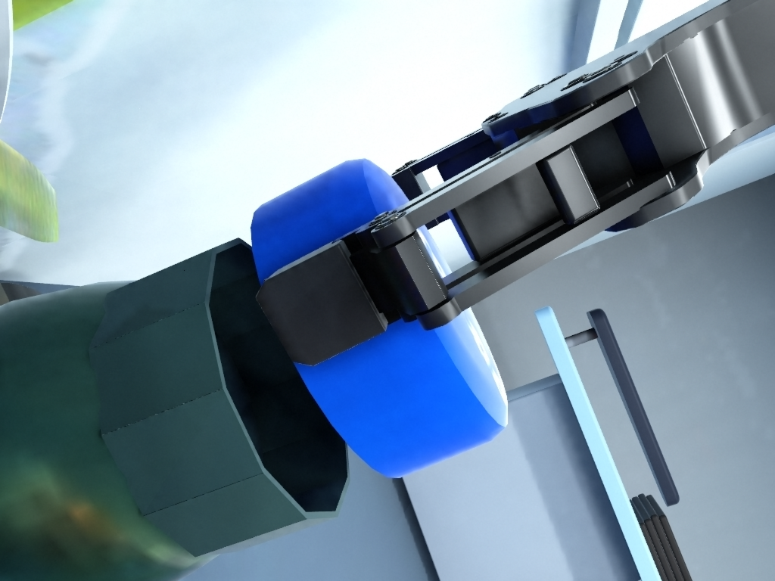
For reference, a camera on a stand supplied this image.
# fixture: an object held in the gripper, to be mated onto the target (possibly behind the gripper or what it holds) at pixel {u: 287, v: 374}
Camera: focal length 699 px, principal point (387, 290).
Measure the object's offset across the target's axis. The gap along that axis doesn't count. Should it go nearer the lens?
Yes
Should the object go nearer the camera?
Yes
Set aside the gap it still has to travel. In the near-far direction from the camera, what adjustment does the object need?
Move it nearer the camera.
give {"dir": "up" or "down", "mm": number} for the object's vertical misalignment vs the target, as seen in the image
{"dir": "up", "mm": 4}
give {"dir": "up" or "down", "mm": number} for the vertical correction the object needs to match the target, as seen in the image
{"dir": "down", "mm": 4}
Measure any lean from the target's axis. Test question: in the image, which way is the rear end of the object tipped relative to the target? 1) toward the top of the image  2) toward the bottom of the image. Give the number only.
1
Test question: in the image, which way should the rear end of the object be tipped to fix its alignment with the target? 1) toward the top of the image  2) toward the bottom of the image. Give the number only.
2
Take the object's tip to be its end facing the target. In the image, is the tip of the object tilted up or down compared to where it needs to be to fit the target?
down
